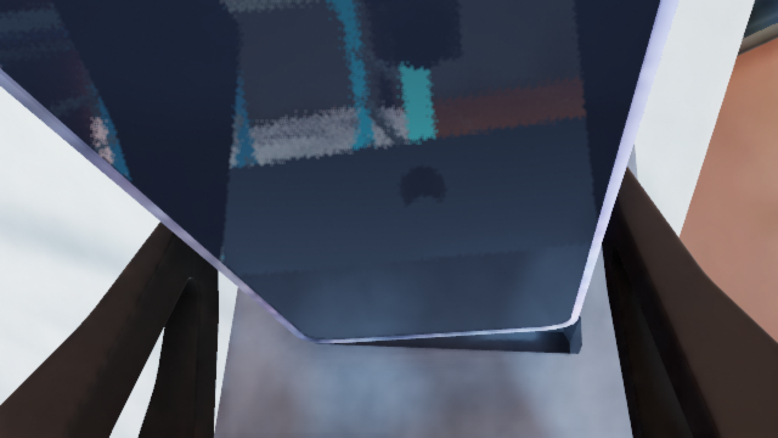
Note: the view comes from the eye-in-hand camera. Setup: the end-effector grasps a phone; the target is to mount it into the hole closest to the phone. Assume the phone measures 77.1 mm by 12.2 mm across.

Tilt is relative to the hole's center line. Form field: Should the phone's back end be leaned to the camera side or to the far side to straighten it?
The back end should be leaned 3° to the far side.

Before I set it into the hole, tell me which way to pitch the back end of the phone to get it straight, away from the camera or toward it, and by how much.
Away from the camera by 3°

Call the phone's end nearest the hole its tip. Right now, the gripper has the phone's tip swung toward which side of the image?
Right

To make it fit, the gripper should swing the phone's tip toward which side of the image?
Left

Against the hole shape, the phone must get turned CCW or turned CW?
CW

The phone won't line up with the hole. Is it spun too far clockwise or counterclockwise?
It's spun 5° too far counterclockwise.

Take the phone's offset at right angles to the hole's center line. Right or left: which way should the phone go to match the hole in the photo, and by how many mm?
Right, 2.2 mm

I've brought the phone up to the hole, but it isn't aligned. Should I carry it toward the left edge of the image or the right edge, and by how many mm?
The right edge, 2.2 mm

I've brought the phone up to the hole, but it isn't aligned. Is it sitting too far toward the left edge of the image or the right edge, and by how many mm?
The left edge, 2.2 mm

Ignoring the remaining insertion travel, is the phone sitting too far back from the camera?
No.

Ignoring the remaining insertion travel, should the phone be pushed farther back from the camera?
Yes.

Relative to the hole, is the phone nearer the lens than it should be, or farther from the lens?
Nearer
